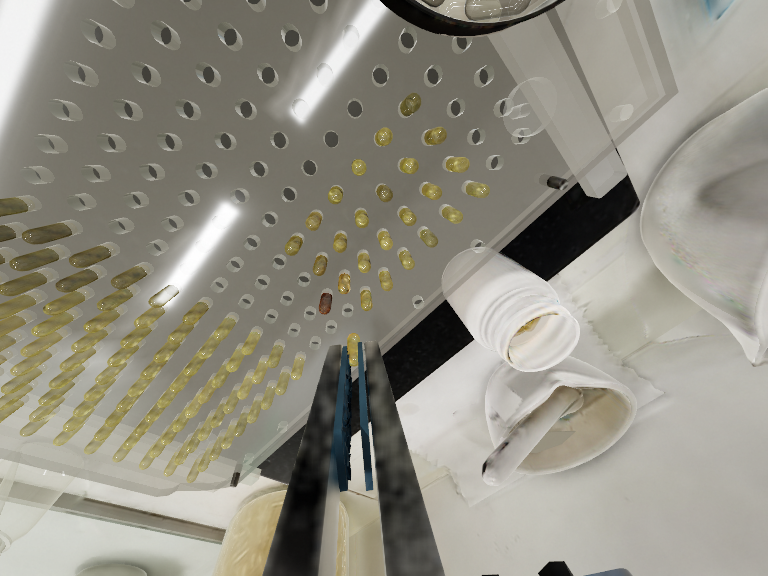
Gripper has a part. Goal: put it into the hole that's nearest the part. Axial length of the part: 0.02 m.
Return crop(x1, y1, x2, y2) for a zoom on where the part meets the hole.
crop(290, 280, 410, 400)
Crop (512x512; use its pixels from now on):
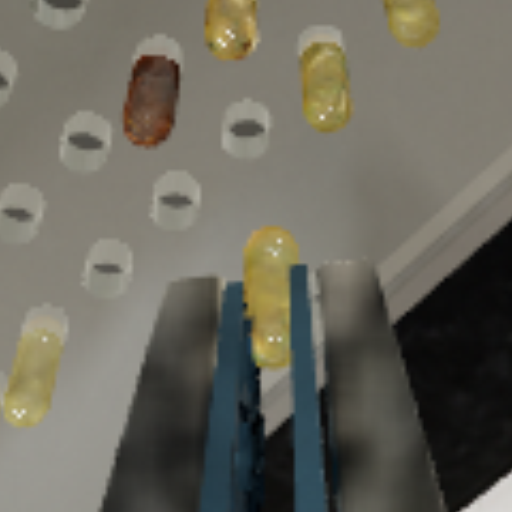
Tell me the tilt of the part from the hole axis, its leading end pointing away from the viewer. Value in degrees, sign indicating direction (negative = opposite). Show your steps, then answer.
If it were straight, the part would be seen about 37° from end-on
It's seen about 38° from end-on
Its rear end leans 38 - 37 = 1° away from the viewer, so its leading end points toward the viewer
So: -1
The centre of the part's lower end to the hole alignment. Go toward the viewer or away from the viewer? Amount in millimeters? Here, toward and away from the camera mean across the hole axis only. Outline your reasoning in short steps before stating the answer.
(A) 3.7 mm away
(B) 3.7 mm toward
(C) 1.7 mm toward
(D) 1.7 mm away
Leading end at (270, 236), hole at (246, 140)
Gap along the axis ≈ 26.1 mm
Pushed straight in, it lands at (268, 116)
Its miss has a component of 23.1 px toward the viewer
Scale that way ≈ 6.31 px/mm
Offset = 23.1 / 6.31 = 3.7 mm
So: A
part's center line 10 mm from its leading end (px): (272, 295)
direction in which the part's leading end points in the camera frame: [-0.13, -0.46, 0.88]
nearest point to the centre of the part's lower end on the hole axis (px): (244, 262)
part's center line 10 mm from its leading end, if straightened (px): (272, 294)
